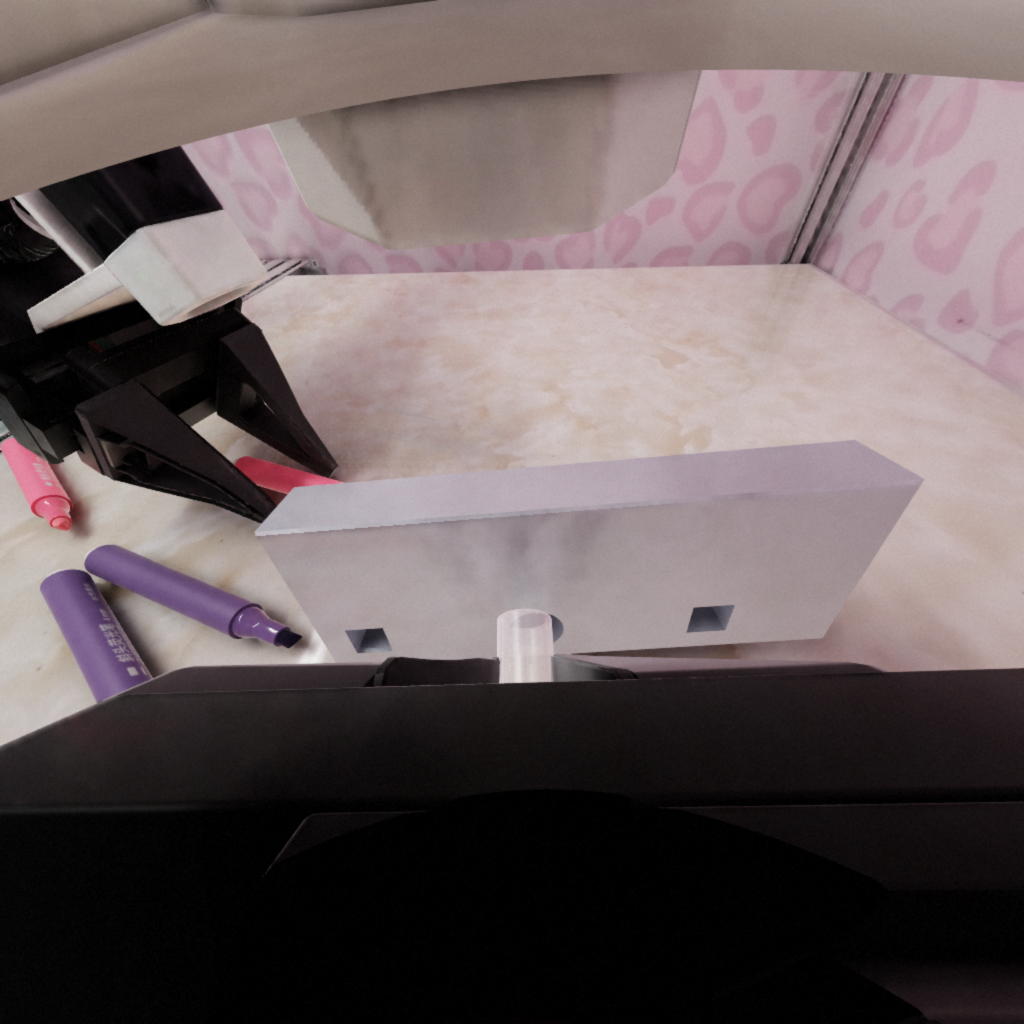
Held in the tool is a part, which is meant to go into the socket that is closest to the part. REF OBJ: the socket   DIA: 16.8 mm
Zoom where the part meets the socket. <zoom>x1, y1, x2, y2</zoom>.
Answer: <zoom>410, 520, 630, 740</zoom>
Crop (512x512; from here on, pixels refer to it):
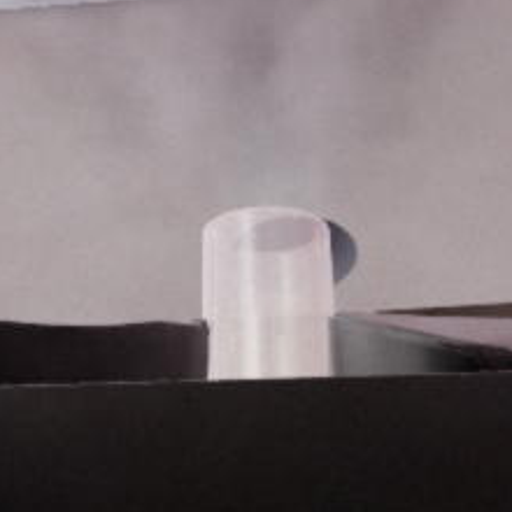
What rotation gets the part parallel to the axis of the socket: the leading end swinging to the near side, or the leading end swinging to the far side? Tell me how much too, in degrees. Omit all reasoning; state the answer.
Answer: far side, 16°
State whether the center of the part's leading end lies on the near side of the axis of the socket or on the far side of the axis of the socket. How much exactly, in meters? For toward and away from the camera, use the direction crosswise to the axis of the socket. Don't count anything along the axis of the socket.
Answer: near side, 0.0118 m
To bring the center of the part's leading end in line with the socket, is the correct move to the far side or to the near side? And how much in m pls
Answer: far side, 0.0118 m
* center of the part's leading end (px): (266, 232)
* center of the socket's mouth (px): (293, 256)
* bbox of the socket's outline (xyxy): [230, 215, 357, 294]
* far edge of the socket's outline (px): (295, 295)
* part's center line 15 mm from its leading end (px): (269, 364)
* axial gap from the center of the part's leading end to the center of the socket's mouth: 0.0051 m
